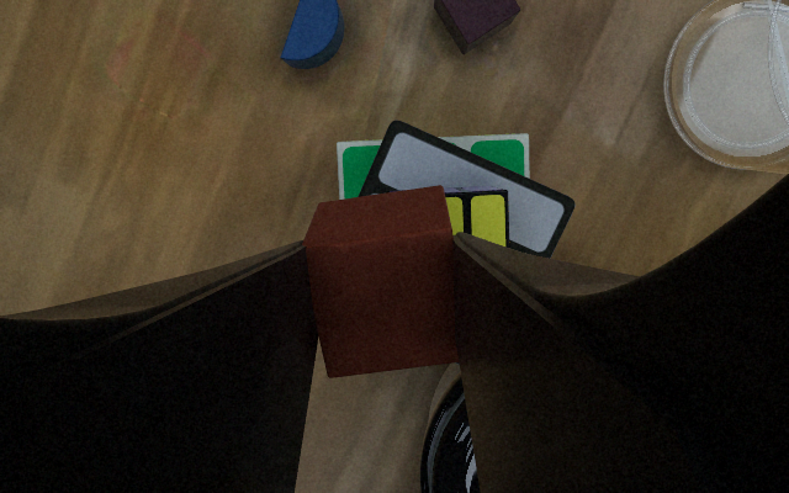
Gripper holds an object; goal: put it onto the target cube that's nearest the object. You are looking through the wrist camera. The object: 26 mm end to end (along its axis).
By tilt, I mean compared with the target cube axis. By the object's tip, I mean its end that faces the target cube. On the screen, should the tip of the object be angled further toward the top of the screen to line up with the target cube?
No
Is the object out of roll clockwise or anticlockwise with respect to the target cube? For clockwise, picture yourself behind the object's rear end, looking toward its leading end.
Anticlockwise
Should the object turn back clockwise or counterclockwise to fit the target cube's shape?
clockwise
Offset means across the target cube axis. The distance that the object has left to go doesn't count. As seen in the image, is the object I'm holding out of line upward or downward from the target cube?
upward
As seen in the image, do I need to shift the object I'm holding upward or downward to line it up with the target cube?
downward
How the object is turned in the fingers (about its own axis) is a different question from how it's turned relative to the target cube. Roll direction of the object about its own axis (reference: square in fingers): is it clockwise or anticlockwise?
Anticlockwise
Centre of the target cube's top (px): (447, 255)
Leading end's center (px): (389, 251)
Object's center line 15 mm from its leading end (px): (388, 281)
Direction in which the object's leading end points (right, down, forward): [0.01, -0.37, 0.93]
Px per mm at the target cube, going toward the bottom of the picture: 4.3
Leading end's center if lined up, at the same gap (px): (451, 264)
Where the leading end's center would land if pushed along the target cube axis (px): (391, 243)
